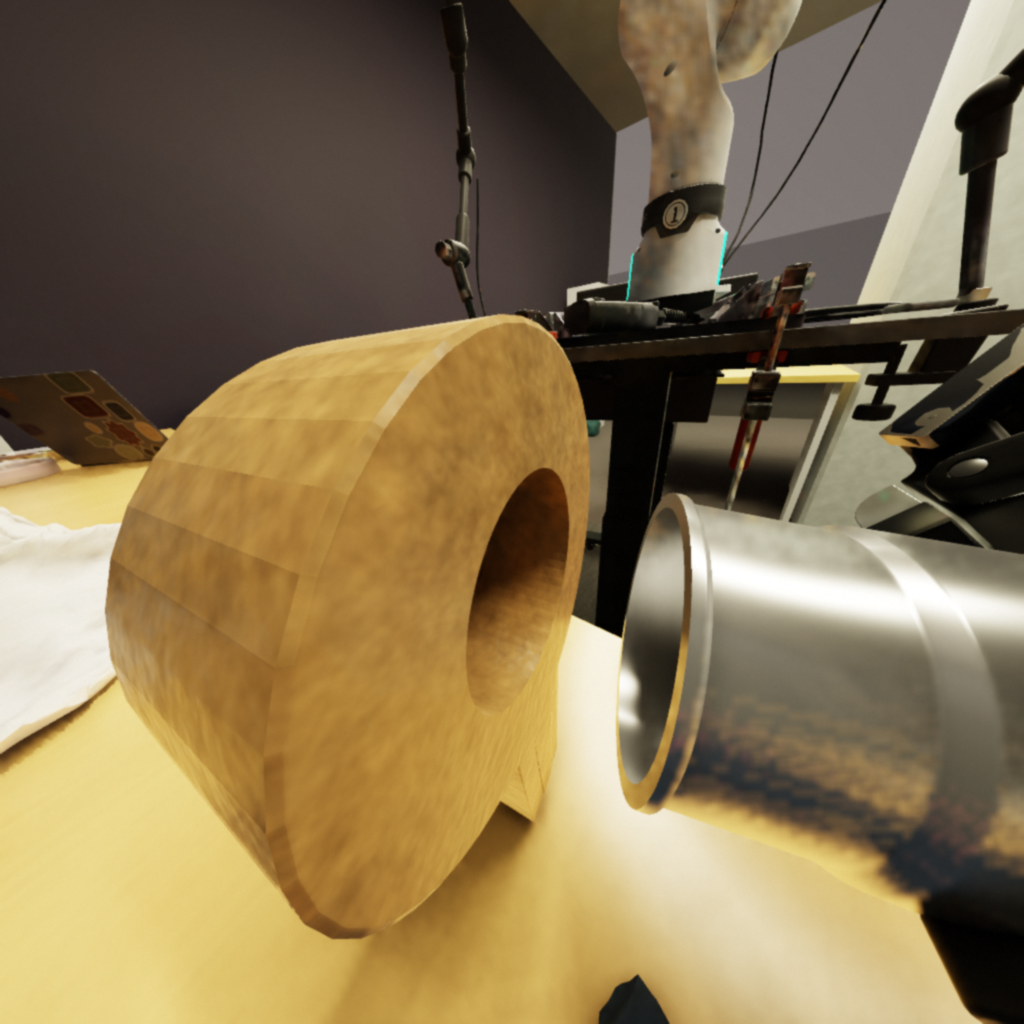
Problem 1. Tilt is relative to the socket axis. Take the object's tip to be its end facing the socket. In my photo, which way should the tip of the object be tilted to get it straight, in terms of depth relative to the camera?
Away from the camera
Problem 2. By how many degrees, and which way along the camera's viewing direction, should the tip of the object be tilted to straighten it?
9.6° away from the camera
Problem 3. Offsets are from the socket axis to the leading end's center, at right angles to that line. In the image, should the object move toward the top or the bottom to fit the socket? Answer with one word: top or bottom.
top
